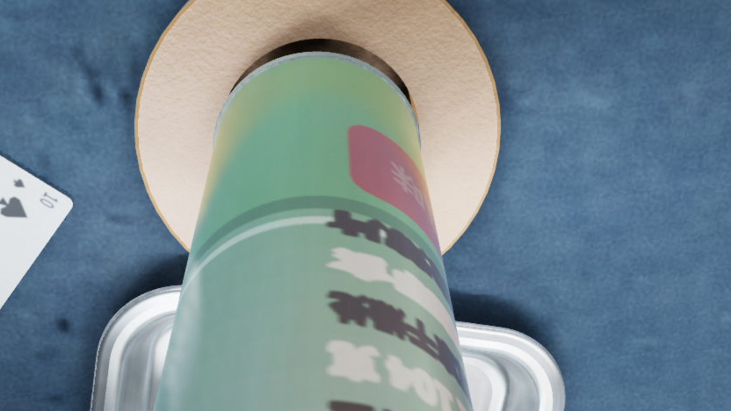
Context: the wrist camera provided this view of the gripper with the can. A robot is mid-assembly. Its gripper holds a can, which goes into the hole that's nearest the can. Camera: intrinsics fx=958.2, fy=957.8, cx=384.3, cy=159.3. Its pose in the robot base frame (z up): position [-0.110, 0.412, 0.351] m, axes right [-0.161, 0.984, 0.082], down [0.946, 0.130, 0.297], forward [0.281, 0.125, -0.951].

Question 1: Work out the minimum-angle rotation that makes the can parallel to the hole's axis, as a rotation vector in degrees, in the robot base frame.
[0, -10, 0]

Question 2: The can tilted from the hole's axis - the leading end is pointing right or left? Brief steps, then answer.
Leading end at (317, 148)
50 mm back along its center line: (316, 224)
If it were straight, that would be at (320, 198)
The difference has a component of 5.2 px left
At about 3.51 px/mm, that's 5.2 / 3.51 = 1.5 mm
Its back end leans asin(1.5 / 50) = 2° that way, so its leading end points right
=> Right

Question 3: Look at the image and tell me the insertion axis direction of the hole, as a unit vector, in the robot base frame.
[0.00, 0.00, -1.00]

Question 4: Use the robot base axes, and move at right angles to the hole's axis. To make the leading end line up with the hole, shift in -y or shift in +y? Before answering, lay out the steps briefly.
Move right ≈ 1.2 mm, along [-0.20, 0.98, 0.00]
Move away from the camera ≈ 1.2 mm, along [0.98, 0.20, 0.00]
y: 1.2 × 0.98 + 1.2 × 0.2 = 1.4 mm
=> +y

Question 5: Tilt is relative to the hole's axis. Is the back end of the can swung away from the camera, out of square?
Yes

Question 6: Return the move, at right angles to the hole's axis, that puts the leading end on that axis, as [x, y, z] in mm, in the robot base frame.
[0.9, 1.4, 0.0]

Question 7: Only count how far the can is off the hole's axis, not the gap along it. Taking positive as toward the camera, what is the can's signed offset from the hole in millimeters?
+1.2 mm

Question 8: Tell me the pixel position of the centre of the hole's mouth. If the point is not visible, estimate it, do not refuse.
(320, 137)

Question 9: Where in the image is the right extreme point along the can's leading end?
(420, 143)

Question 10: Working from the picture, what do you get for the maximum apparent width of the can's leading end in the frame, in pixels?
206 px

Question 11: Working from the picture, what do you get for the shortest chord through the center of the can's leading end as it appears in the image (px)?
184 px

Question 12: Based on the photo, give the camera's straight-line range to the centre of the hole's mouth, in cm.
33.8 cm

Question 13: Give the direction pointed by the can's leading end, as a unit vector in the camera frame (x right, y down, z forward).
[-0.06, -0.45, 0.89]

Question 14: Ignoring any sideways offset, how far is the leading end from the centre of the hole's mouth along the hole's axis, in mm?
17.3 mm
